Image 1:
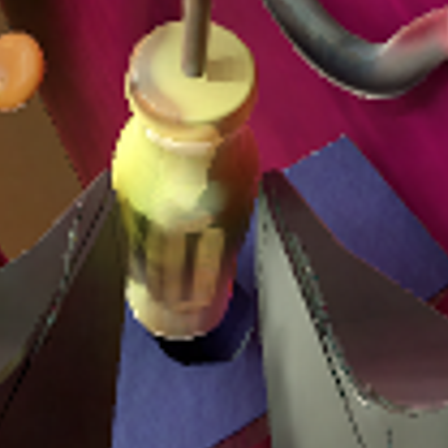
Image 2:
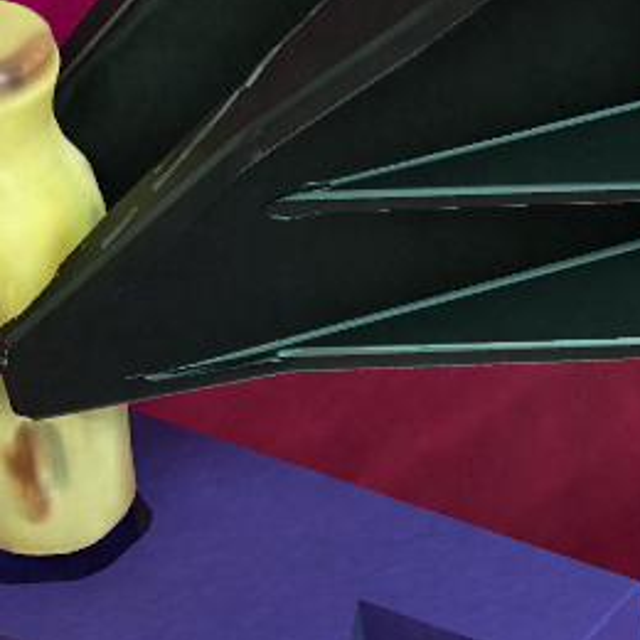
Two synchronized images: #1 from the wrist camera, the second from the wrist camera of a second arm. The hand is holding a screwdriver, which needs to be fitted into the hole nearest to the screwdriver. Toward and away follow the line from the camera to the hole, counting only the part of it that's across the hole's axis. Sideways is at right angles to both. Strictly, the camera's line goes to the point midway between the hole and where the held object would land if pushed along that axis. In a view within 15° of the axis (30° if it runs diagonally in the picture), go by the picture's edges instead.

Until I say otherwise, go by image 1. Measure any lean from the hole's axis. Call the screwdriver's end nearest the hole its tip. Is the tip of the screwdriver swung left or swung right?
It's swung right.
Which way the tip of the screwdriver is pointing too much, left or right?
It points too much to the right.
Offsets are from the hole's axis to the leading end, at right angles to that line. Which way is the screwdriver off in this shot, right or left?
It's off to the left.
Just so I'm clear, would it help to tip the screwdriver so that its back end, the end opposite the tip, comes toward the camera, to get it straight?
No
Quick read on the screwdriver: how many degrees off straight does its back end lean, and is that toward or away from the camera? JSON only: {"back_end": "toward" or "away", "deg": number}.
{"back_end": "toward", "deg": 4}
